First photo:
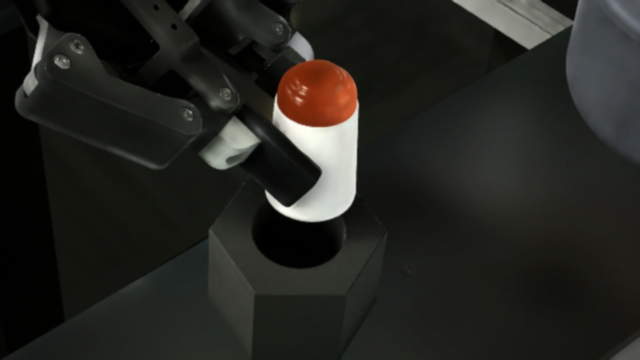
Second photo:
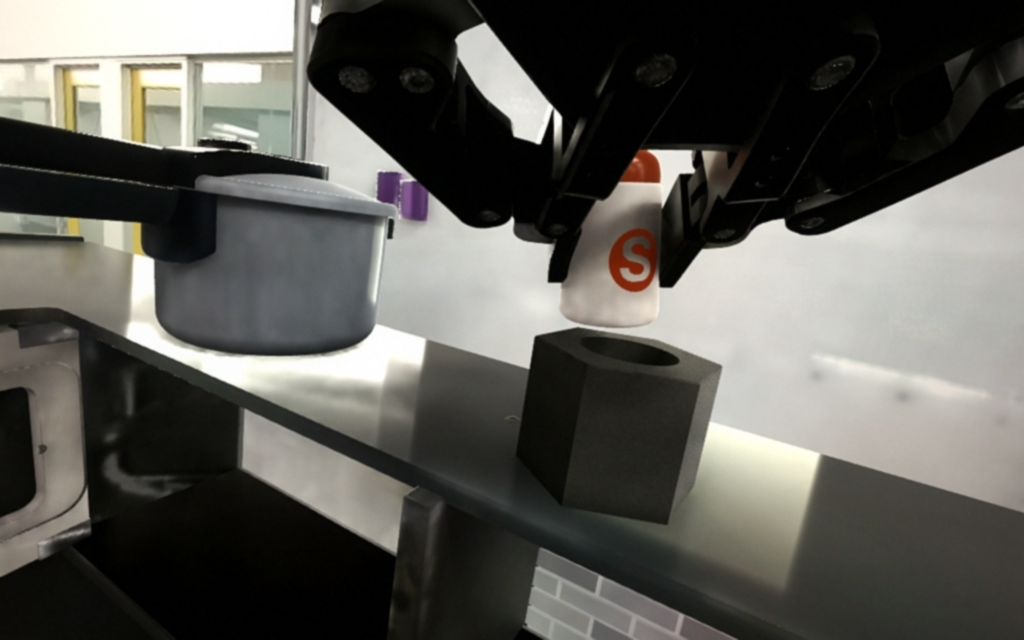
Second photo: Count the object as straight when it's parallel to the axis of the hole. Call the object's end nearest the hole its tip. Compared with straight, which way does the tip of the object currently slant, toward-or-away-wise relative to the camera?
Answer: Away from the camera

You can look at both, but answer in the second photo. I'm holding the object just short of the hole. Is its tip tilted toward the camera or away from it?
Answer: Away from the camera.

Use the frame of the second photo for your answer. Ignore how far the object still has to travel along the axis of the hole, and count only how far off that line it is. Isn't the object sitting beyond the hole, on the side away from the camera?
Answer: No

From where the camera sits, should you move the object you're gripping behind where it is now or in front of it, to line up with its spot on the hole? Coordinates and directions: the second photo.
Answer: Behind

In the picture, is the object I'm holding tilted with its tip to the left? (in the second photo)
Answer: No

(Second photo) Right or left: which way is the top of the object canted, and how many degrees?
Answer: Left, 7 degrees

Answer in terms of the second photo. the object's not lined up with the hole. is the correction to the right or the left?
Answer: to the right
